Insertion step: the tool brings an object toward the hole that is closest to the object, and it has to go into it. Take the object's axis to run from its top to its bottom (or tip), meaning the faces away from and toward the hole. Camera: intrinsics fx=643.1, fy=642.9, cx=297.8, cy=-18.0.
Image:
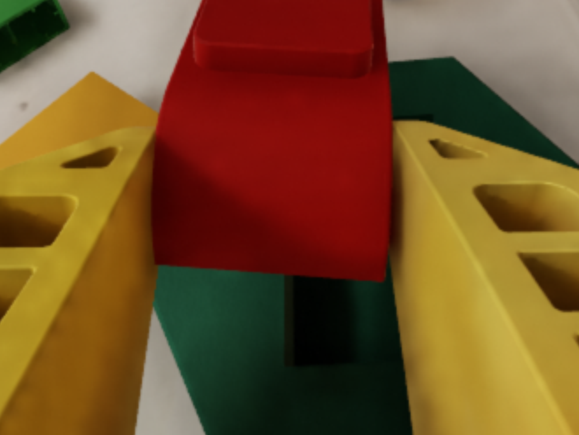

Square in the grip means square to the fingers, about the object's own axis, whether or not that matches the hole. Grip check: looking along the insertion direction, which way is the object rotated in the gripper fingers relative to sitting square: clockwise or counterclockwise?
Clockwise

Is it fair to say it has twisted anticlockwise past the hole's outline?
No

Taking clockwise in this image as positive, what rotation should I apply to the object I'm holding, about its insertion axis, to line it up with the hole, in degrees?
-4°

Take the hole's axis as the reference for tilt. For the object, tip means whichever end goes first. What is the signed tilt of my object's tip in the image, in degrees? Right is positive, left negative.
-8°

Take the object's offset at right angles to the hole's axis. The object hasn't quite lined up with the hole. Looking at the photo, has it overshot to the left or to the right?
It has overshot to the left.

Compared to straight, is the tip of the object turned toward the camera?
Yes

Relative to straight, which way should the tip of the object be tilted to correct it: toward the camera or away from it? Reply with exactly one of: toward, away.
away
